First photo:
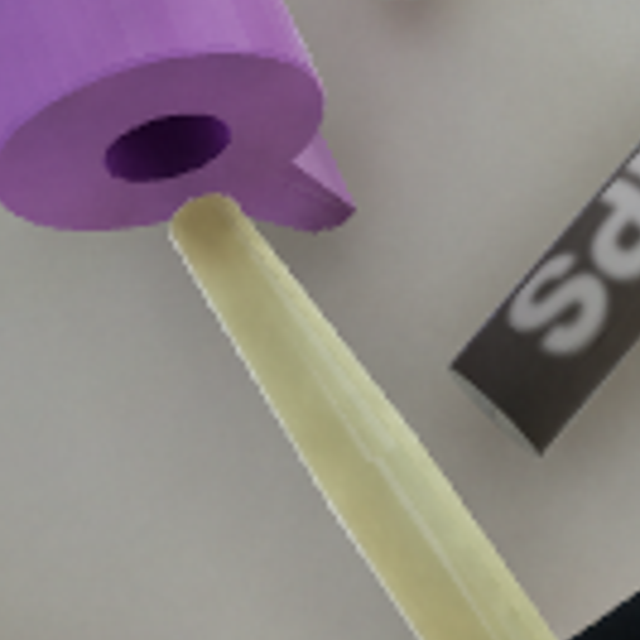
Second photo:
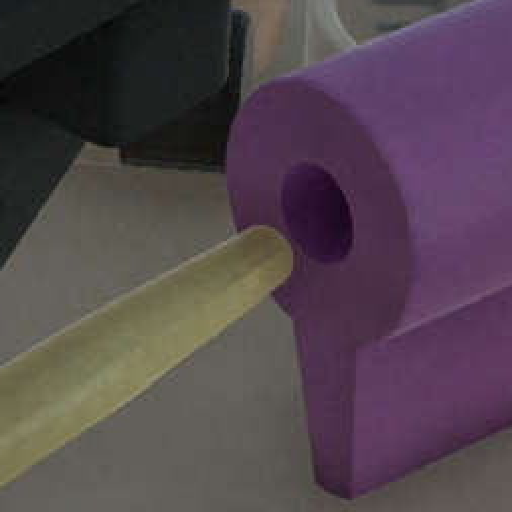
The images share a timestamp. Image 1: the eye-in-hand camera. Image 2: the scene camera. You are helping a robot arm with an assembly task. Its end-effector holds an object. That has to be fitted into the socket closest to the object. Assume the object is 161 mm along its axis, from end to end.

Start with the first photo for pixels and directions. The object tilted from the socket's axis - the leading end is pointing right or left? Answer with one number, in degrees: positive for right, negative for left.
-10

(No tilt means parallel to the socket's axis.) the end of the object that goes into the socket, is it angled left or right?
left

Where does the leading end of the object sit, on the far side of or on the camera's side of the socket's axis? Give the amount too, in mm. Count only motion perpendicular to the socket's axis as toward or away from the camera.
Far side, 3 mm
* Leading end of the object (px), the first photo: (196,210)
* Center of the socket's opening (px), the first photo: (168,148)
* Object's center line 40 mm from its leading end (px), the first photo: (425,534)
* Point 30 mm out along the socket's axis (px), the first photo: (288,420)
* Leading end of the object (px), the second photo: (274,250)
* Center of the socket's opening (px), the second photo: (317,214)
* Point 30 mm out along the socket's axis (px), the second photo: (114,298)
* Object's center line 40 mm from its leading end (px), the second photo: (44,403)
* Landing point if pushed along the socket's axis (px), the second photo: (310,234)
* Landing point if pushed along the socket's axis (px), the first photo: (175,162)

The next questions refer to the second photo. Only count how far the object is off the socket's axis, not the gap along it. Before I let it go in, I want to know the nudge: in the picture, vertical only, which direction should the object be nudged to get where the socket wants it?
Up

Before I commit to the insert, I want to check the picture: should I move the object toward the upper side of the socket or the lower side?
Move it toward the upper side in the picture.

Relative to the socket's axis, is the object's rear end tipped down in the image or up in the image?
Down
